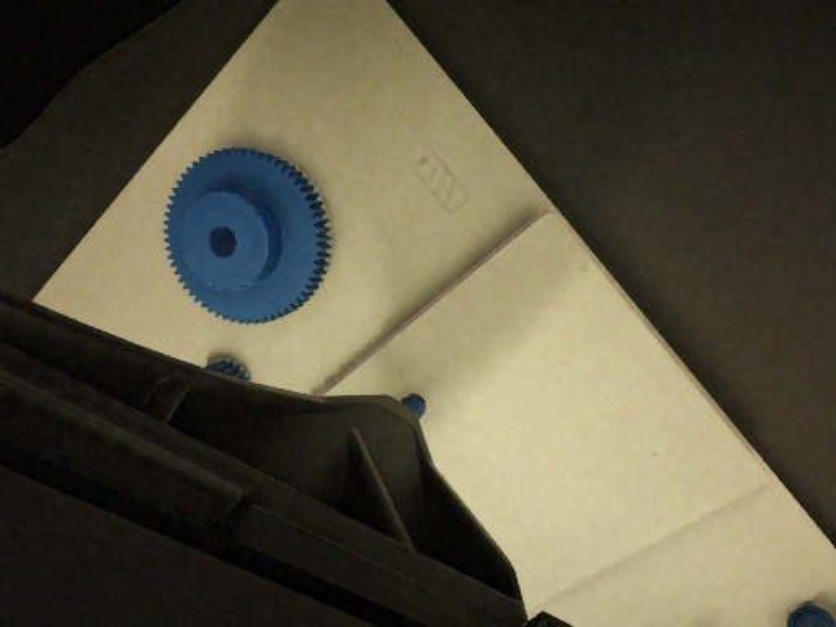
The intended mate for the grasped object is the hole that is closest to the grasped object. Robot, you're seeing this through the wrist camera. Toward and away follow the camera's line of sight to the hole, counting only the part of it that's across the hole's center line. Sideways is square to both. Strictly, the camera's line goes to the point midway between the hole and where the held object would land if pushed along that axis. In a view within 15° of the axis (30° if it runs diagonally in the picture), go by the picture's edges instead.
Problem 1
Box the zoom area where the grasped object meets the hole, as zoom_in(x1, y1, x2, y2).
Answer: zoom_in(330, 320, 500, 490)
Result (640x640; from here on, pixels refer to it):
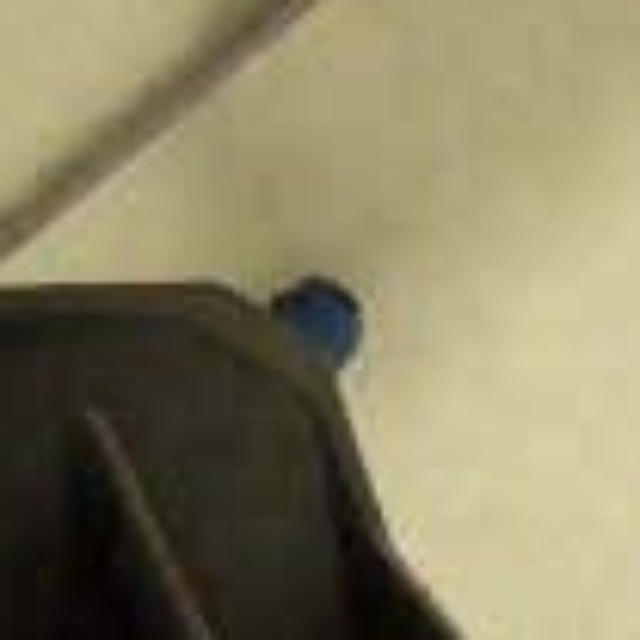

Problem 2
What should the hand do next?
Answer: Swing the grasped object's tail end 4.3 degrees towards the camera, pivoting on its leading end. Then slide it straight in.

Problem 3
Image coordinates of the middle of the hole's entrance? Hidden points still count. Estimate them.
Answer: [313, 324]

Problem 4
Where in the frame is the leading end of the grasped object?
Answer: [311, 328]

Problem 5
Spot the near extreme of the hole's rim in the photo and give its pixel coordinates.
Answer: [337, 285]

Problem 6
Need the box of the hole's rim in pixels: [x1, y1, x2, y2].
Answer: [265, 278, 362, 370]

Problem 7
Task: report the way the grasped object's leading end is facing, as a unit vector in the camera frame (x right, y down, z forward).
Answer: [0.25, -0.26, 0.93]

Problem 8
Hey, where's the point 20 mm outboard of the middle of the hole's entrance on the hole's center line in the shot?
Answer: [257, 419]

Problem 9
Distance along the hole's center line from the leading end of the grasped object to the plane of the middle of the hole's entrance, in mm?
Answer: 1.7 mm

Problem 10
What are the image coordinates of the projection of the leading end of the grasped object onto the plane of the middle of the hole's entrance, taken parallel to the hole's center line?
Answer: [315, 321]
